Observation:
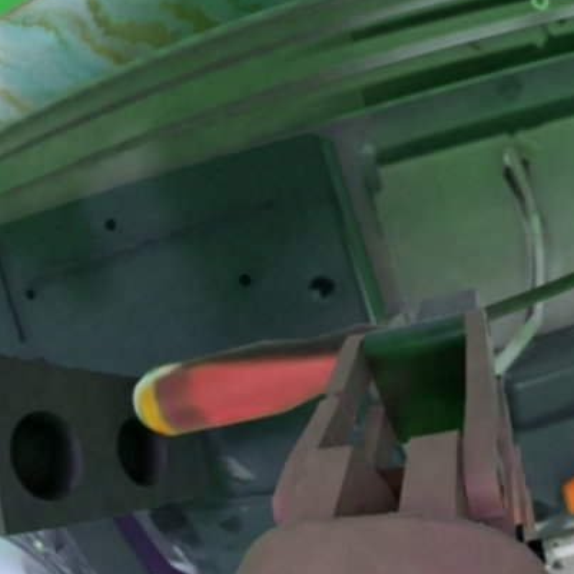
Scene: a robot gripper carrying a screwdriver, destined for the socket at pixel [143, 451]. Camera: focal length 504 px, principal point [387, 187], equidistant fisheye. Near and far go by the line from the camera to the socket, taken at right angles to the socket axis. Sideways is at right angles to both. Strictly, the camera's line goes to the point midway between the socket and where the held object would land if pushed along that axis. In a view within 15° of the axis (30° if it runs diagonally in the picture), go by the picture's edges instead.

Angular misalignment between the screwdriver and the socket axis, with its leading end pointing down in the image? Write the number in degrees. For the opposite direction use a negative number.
1
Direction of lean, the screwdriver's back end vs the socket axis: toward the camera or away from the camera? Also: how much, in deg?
0 degrees
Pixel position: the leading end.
[149, 404]
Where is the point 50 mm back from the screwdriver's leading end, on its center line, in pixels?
[258, 382]
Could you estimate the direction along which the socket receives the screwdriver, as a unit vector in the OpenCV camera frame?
[-0.95, 0.29, 0.06]
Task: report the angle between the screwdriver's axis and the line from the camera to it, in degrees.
55 degrees
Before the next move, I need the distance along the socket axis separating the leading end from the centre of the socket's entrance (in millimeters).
9 mm
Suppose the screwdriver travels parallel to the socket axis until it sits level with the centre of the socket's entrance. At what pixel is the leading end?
[132, 406]
